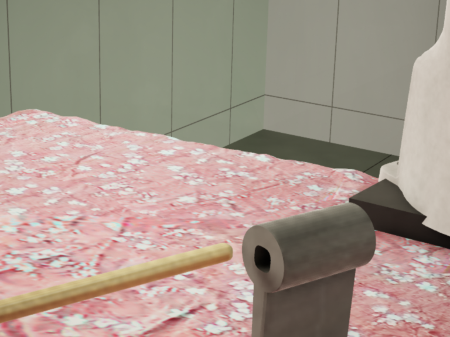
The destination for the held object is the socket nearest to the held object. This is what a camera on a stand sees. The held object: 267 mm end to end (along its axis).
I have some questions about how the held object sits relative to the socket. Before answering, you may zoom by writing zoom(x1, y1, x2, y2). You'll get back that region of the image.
zoom(160, 180, 290, 310)
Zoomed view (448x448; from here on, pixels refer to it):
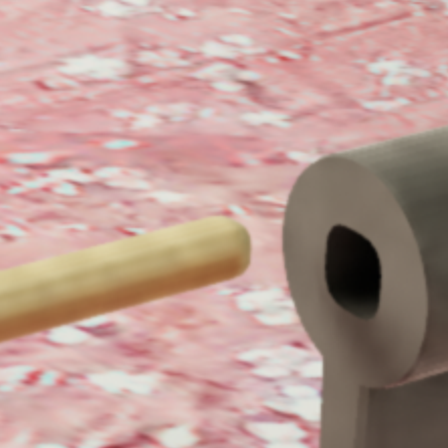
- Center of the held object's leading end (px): (242, 242)
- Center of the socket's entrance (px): (352, 272)
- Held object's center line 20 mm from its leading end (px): (96, 281)
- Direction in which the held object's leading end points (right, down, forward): [0.81, -0.17, 0.56]
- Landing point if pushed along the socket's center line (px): (301, 226)
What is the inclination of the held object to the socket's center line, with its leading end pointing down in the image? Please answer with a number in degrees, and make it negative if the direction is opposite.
0
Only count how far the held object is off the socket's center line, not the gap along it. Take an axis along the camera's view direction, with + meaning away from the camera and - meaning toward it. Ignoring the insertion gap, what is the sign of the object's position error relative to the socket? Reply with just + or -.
+
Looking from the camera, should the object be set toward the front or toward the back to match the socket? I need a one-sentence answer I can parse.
It should be set toward the front.
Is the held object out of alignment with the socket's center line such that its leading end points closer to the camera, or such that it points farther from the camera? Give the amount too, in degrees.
0°
